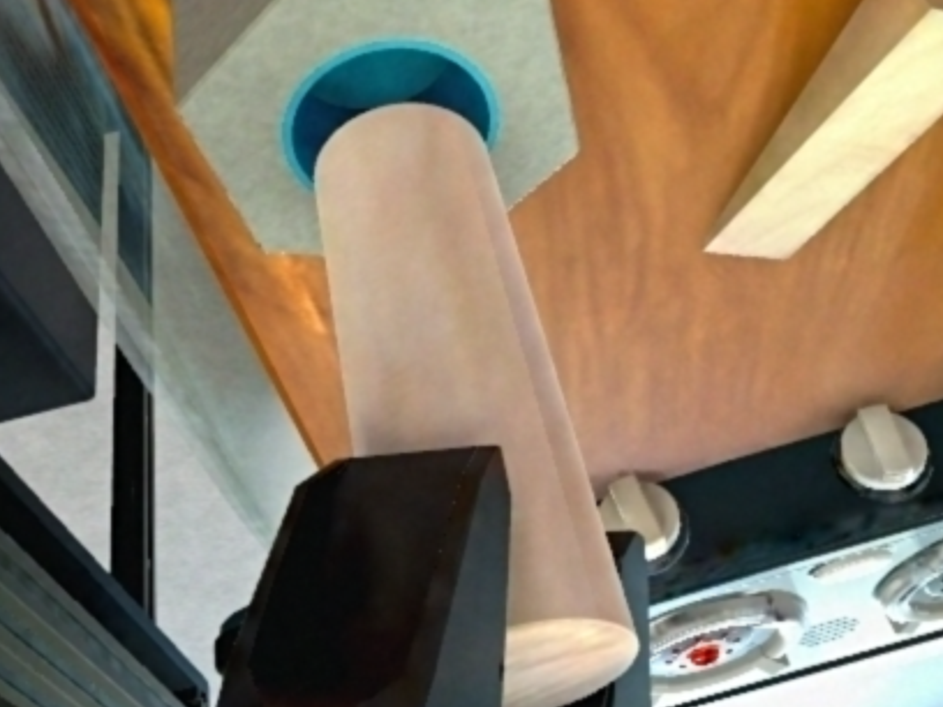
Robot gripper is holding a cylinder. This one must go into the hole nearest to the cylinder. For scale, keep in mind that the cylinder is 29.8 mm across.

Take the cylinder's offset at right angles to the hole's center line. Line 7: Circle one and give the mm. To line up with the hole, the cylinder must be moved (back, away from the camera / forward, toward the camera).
Forward, toward the camera, 4 mm
